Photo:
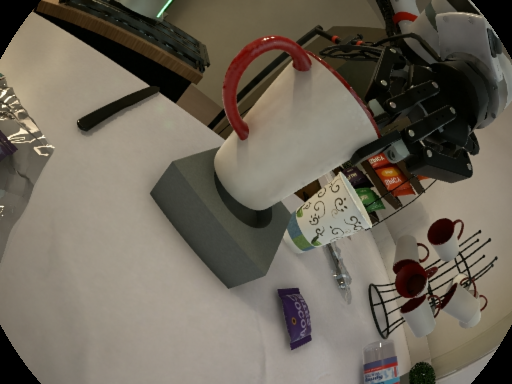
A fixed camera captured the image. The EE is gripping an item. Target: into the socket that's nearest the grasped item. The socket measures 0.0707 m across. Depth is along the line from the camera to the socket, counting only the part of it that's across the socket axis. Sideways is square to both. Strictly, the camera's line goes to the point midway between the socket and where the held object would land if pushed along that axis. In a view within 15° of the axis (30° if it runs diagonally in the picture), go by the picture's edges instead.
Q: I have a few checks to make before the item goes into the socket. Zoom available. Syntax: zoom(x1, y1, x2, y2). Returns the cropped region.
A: zoom(200, 60, 420, 280)
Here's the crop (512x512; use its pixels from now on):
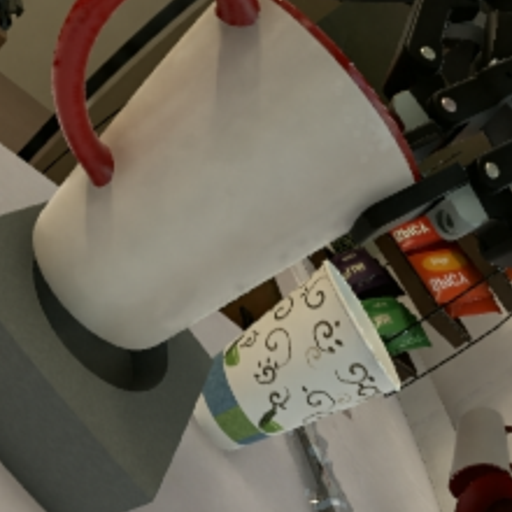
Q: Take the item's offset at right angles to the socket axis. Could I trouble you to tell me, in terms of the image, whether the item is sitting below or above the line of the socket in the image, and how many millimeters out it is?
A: Above, 10.8 mm
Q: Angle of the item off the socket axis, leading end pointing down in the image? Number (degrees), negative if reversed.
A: 2
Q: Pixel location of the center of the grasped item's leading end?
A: (102, 276)
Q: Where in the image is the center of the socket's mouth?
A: (106, 308)
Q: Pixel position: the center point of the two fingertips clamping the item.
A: (348, 207)
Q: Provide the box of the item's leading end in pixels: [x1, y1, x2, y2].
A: [31, 210, 162, 351]
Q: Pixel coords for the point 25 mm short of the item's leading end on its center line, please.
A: (147, 235)
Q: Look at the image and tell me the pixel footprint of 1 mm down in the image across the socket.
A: 2.6
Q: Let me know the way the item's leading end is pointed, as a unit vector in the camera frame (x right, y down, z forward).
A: [-0.68, 0.55, 0.48]
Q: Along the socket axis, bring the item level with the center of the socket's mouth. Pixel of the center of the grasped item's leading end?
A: (91, 285)
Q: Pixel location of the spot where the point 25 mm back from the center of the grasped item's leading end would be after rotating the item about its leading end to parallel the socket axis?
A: (149, 237)
